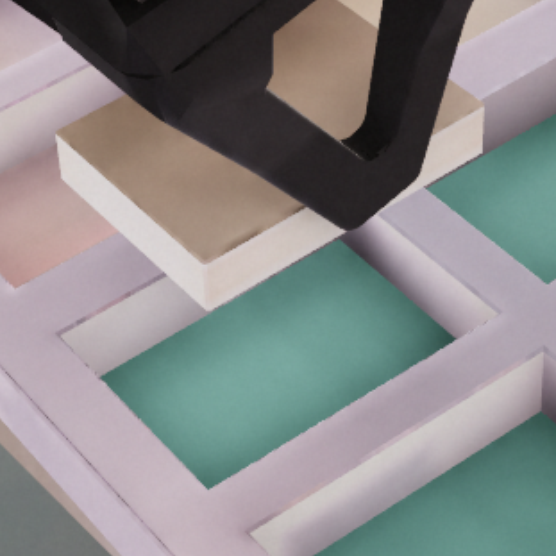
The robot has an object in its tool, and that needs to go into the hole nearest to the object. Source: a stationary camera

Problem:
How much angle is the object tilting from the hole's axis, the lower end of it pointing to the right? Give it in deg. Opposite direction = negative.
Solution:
-1
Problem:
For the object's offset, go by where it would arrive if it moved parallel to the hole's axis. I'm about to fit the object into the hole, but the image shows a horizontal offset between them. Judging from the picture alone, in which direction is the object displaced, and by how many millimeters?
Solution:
Right, 0.9 mm.
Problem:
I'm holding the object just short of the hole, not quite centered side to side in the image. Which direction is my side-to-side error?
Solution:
Rightward.
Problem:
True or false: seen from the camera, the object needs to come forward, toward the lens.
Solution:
True
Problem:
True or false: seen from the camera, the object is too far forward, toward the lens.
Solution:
False
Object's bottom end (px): (270, 166)
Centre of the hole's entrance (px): (276, 324)
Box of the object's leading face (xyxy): [60, 37, 484, 313]
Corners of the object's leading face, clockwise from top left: (60, 179), (325, 37), (484, 153), (208, 313)
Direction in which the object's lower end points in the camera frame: [0.10, 0.74, 0.66]
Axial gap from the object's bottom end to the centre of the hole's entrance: 26.3 mm
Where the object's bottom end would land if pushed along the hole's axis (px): (279, 286)
